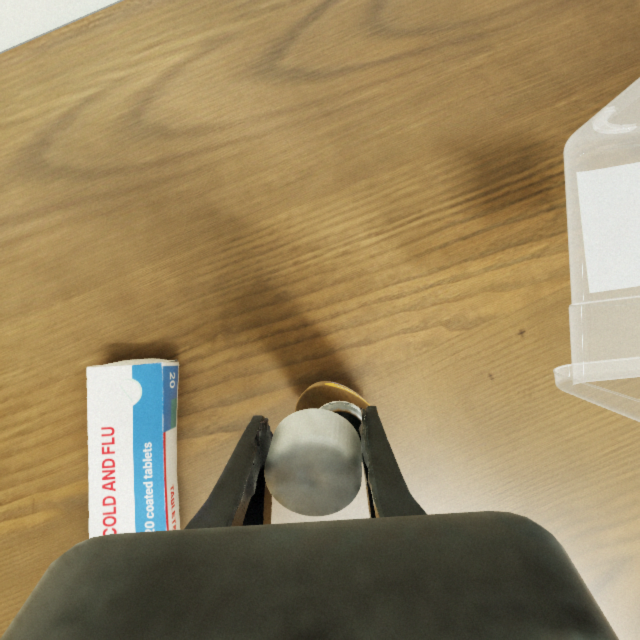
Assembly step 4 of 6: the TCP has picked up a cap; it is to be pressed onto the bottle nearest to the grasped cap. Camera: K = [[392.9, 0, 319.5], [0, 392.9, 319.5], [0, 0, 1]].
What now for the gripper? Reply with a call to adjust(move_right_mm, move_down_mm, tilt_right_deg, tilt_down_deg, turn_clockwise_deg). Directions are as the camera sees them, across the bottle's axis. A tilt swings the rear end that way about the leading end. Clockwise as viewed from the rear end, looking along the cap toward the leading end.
adjust(8.8, 4.8, 2, -24, 0)
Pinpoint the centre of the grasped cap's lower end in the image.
x=316, y=447
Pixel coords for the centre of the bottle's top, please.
x=340, y=440
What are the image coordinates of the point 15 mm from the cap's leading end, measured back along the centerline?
x=312, y=478
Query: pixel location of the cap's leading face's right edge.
x=361, y=449
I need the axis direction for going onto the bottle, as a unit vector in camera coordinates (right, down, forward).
[0.03, 0.10, 0.99]
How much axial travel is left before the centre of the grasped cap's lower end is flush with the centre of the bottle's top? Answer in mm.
Unclear when looking along the axis: probably 34 to 52 mm. A side view would settle it.
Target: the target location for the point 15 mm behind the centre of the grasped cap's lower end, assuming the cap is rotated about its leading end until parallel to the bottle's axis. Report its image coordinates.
x=314, y=458
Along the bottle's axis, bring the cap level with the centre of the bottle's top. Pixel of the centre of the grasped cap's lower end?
x=319, y=428
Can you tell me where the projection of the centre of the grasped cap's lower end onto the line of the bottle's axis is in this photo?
x=342, y=462
